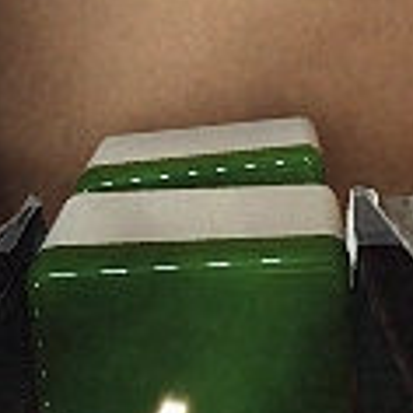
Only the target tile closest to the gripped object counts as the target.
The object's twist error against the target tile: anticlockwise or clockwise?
The twist error is clockwise.

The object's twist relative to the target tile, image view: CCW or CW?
CW

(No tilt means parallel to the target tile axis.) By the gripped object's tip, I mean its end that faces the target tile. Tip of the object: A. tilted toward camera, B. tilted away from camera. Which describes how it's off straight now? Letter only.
A

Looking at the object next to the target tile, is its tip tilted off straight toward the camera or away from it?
Its tip is tilted off toward the camera.
